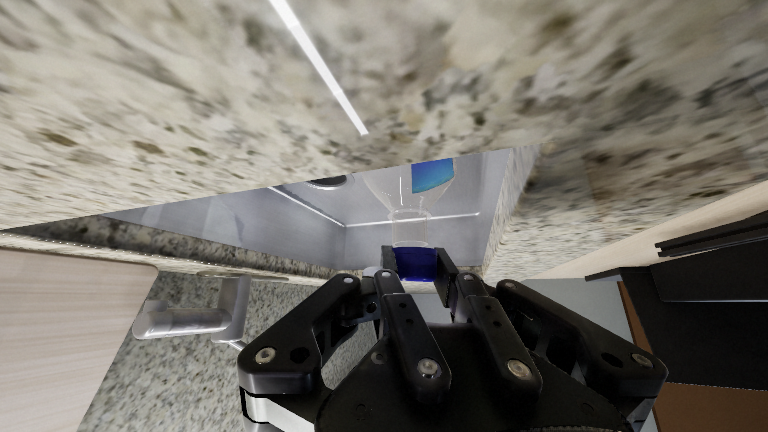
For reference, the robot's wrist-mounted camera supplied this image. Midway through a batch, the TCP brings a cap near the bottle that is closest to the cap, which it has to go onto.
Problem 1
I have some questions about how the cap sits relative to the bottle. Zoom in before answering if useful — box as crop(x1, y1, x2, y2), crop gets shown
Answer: crop(370, 220, 470, 320)
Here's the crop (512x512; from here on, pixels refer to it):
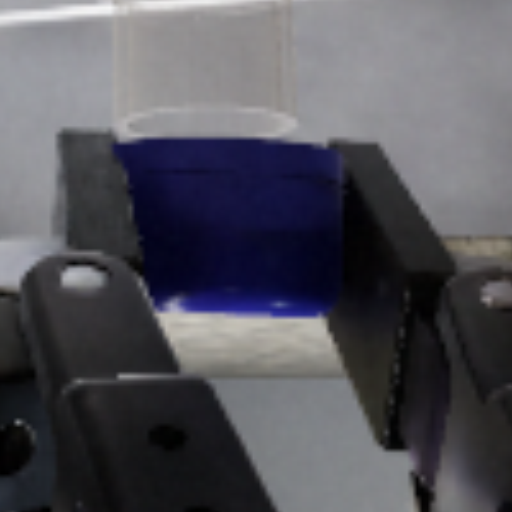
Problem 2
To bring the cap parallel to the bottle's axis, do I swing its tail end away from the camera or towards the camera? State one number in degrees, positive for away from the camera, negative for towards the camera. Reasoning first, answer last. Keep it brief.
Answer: If it were straight, the cap would be seen about 79° from end-on
It's seen about 83° from end-on
Its tail end leans 83 - 79 = 4° away from the camera, so its leading end points towards the camera
Answer: -4
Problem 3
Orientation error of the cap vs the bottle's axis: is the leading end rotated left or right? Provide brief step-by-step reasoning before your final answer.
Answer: Leading end at [223, 151]
10 mm back along its center line: [222, 231]
If it were straight, that would be at [225, 231]
The difference has a component of 3.1 px left
At about 8.09 px/mm, that's 3.1 / 8.09 = 0.4 mm
Its tail end leans asin(0.4 / 10) = 2° that way, so its leading end points right
Answer: Right
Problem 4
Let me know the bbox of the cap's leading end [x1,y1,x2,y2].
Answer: [105, 136, 343, 164]
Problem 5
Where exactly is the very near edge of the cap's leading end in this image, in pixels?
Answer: [223, 136]
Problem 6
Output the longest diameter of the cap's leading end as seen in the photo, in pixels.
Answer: 238 px
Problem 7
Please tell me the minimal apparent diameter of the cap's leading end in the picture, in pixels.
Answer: 28 px
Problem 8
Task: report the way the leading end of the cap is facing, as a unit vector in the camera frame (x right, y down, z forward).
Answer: [0.04, -0.97, 0.24]
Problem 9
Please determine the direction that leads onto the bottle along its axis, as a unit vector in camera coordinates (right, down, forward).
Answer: [0.01, -0.95, 0.32]
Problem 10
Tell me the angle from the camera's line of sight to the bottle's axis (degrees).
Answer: 78 deg
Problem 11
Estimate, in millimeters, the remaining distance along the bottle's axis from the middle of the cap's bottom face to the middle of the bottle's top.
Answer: 6.2 mm
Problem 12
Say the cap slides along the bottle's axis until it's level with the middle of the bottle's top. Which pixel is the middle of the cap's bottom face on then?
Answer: [221, 103]
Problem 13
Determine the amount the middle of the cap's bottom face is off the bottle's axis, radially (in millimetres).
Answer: 13.8 mm
